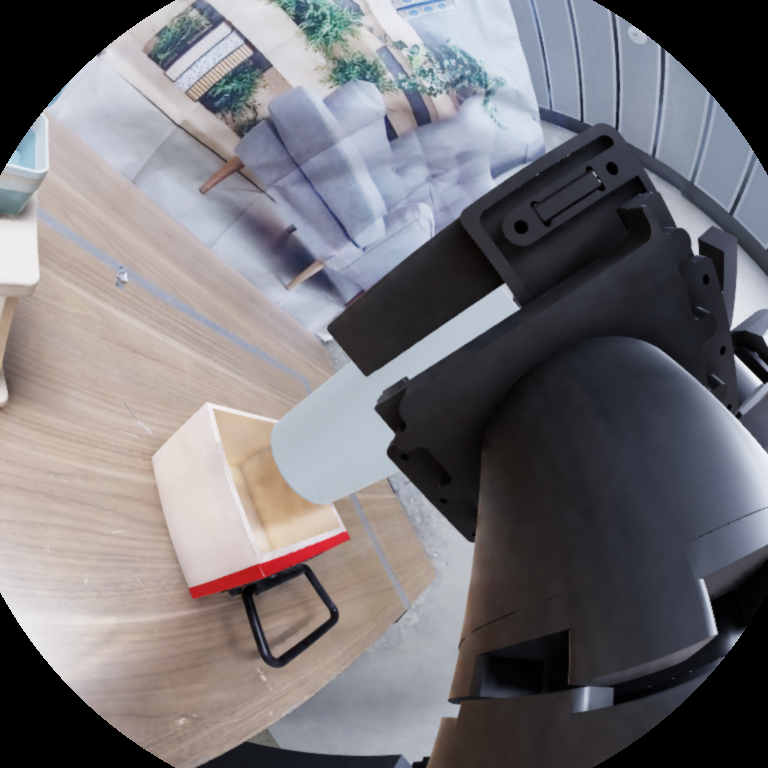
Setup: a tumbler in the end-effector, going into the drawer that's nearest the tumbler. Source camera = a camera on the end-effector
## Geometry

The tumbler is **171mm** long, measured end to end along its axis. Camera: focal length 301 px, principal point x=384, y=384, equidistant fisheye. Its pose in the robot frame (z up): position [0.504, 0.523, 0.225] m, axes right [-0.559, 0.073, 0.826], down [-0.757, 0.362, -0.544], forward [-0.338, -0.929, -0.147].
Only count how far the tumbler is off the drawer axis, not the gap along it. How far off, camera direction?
5.3 mm too far from the camera.
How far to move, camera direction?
5.3 mm toward the camera.
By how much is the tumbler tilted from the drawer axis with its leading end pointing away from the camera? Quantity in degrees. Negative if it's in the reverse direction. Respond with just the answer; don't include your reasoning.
+4
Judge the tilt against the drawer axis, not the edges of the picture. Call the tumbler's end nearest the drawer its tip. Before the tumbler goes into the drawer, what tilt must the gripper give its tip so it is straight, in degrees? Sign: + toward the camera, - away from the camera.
+4°
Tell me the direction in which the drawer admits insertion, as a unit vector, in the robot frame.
[0.00, 0.00, -1.00]
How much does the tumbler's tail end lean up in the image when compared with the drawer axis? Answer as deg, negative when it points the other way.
0
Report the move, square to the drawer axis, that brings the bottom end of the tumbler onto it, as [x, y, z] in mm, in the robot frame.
[1.8, 5.0, 0.0]
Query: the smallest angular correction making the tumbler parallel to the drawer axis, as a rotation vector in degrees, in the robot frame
[3, -1, 0]
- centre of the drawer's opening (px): x=281, y=476
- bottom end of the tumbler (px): x=305, y=461
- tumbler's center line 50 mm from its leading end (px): x=357, y=428
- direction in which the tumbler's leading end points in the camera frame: [-0.81, 0.54, 0.21]
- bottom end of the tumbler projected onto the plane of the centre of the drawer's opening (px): x=284, y=474
